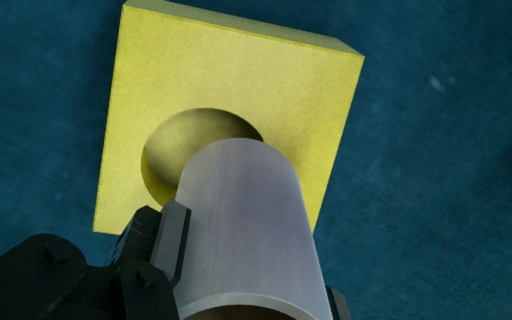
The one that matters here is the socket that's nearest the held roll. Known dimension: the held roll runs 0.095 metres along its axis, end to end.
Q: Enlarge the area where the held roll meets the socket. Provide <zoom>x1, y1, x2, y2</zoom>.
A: <zoom>130, 10, 440, 320</zoom>
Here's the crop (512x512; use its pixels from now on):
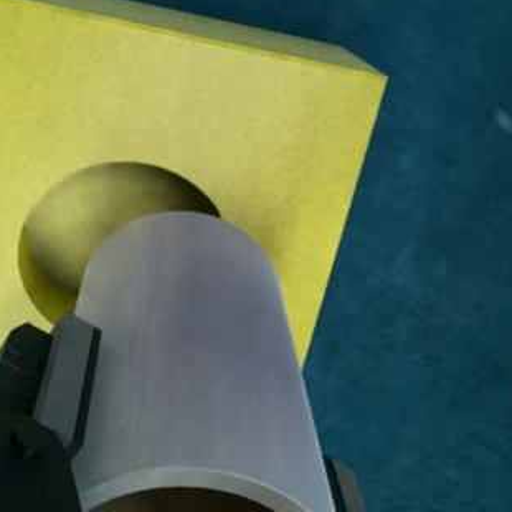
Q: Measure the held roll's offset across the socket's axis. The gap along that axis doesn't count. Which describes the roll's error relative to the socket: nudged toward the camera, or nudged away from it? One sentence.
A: It's nudged away from the camera.
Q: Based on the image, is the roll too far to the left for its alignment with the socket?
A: No
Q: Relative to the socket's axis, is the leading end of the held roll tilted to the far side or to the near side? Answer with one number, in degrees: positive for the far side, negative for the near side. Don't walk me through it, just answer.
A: -0.5
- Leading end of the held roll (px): (181, 300)
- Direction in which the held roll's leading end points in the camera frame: [-0.03, -0.39, 0.92]
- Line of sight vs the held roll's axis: 26.1°
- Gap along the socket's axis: 0.0111 m
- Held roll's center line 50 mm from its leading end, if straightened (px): (204, 414)
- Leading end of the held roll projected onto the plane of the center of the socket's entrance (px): (177, 281)
